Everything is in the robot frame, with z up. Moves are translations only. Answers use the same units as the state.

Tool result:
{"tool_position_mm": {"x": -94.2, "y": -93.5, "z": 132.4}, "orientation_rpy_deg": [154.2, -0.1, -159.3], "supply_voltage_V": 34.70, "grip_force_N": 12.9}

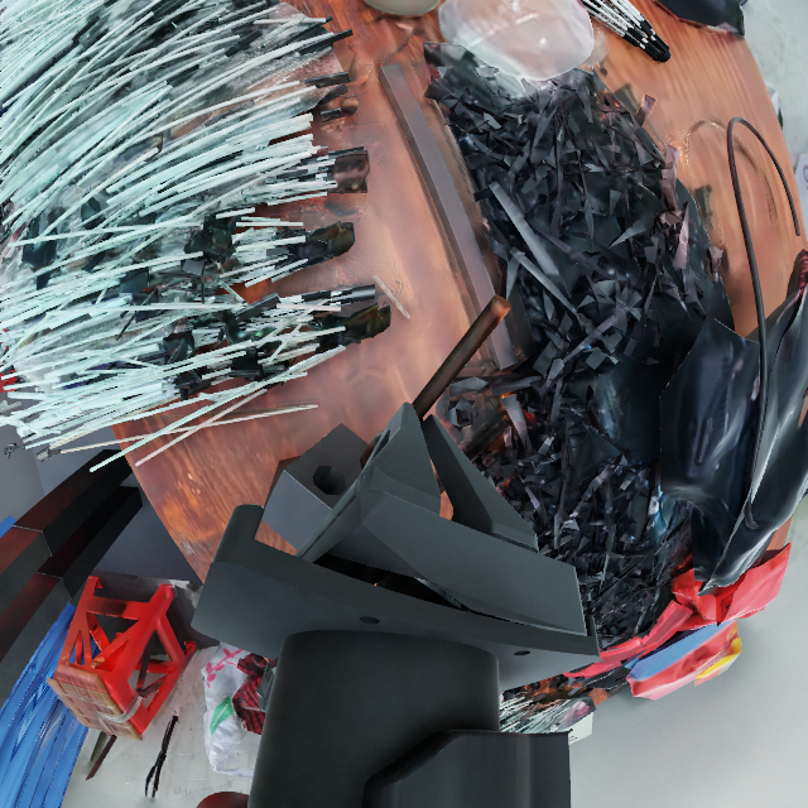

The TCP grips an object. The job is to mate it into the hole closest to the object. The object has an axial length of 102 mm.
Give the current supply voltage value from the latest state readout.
34.70 V
